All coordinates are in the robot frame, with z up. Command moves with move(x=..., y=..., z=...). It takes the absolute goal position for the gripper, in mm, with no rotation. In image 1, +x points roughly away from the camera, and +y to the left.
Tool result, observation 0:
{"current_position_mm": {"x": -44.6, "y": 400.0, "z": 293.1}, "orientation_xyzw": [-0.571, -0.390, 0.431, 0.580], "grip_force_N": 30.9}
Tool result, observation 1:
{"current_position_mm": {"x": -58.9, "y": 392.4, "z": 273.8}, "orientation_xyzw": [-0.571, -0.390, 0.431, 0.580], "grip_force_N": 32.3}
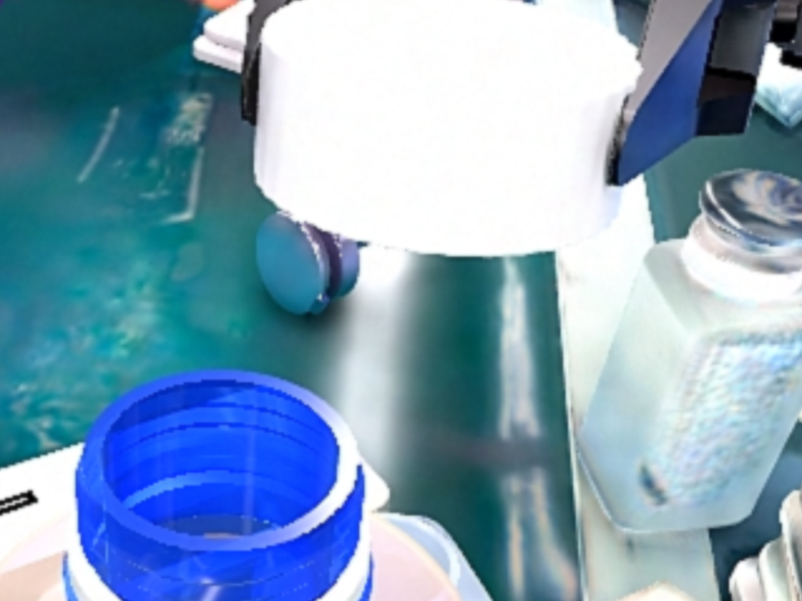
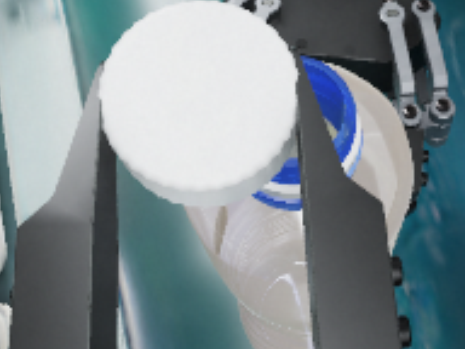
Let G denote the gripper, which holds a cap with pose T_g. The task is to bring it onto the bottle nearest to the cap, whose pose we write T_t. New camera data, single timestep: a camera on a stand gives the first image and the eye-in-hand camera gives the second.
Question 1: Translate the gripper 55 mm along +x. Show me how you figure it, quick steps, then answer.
Now at {"x": -58.9, "y": 392.4, "z": 273.8}
Move by {"x": 55.0, "y": 0.0, "z": 0.0}
x: -58.9 + 55.0 = -3.9
y: 392.4 + 0.0 = 392.4
z: 273.8 + 0.0 = 273.8
=> move(x=-3.9, y=392.4, z=273.8)
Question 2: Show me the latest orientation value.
[-0.571, -0.390, 0.431, 0.580]
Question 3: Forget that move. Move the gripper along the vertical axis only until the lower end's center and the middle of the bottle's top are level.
move(x=-58.9, y=392.4, z=244.5)
